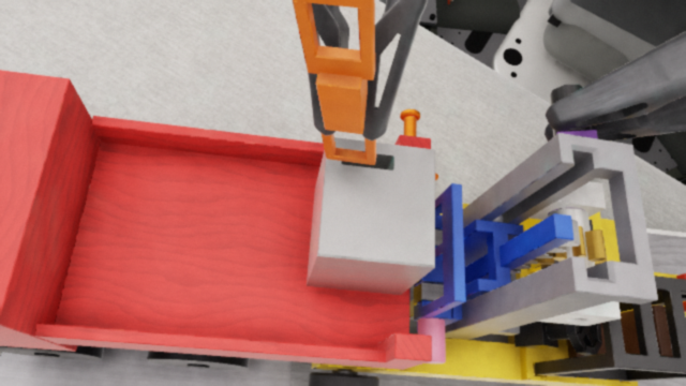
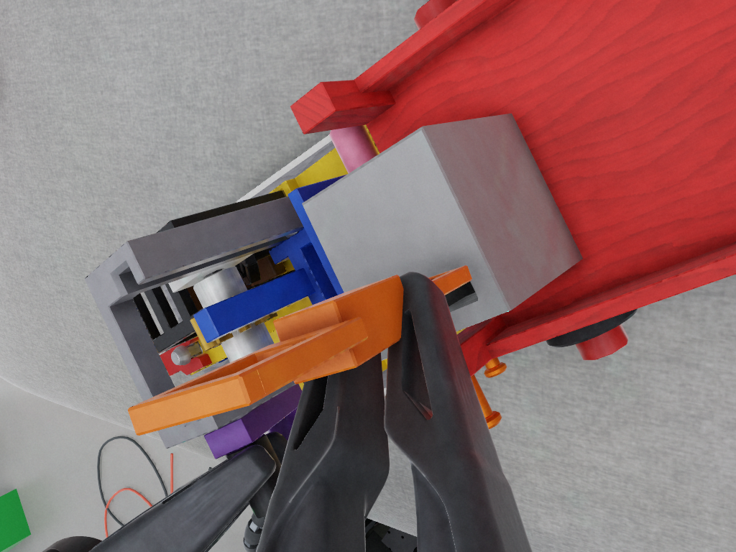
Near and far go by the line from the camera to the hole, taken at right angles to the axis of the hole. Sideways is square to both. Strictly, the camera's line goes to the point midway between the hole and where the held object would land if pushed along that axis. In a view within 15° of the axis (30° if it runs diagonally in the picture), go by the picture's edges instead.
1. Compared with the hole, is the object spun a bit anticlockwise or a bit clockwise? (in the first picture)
clockwise

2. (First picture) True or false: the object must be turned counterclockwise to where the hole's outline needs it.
True

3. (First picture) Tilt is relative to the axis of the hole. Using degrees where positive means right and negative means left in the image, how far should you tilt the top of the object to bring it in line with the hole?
10.5°

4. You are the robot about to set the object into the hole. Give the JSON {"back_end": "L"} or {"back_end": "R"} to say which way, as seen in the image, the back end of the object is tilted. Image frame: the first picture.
{"back_end": "L"}

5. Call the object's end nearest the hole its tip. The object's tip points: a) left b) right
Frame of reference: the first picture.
b

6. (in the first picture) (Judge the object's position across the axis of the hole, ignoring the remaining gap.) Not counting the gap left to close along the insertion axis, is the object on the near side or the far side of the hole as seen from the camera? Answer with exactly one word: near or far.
near

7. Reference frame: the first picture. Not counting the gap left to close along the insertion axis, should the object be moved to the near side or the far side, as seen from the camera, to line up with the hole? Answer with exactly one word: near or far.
far

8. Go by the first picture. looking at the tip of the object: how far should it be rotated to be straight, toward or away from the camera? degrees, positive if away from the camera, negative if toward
-4.3°

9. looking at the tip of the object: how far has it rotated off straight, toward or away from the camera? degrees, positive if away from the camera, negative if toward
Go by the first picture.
+4.3°

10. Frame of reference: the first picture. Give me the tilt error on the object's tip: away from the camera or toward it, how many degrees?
Away from the camera, 4.3°

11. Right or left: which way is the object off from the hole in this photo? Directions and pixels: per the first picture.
It's off to the left.

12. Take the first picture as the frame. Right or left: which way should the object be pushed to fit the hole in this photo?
It should be pushed to the right.
